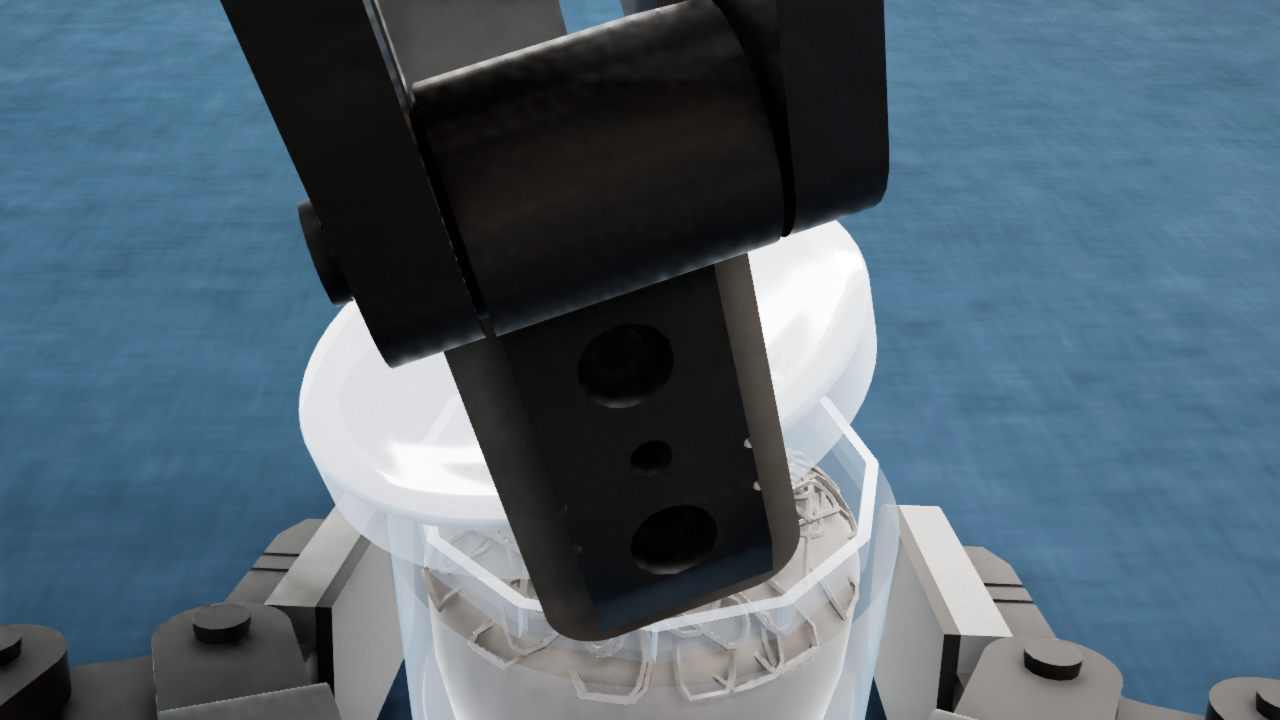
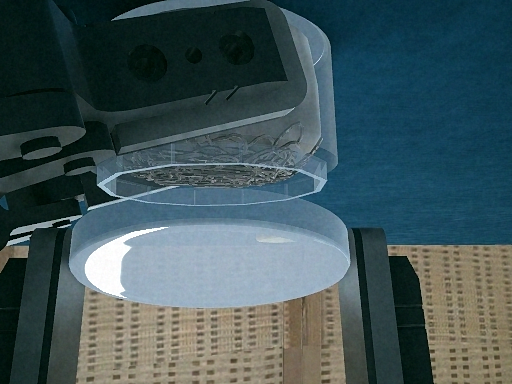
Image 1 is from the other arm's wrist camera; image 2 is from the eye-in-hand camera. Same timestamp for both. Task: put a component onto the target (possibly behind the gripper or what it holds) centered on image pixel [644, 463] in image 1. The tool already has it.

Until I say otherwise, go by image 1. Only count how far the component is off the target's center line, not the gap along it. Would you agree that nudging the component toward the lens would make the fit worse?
Yes

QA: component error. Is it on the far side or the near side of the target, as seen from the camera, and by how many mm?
Near side, 2 mm

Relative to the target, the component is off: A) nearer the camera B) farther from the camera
A

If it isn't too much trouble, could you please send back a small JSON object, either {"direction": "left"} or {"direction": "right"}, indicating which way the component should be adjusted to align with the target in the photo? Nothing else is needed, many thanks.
{"direction": "right"}

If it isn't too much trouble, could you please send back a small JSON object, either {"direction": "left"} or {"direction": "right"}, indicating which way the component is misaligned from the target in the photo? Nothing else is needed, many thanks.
{"direction": "left"}

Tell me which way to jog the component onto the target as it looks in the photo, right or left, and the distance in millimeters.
Right, 6 millimeters

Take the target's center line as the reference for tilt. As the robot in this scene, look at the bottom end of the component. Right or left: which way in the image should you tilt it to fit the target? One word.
left

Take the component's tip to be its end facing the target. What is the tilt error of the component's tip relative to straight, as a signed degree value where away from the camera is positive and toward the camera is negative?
+4°
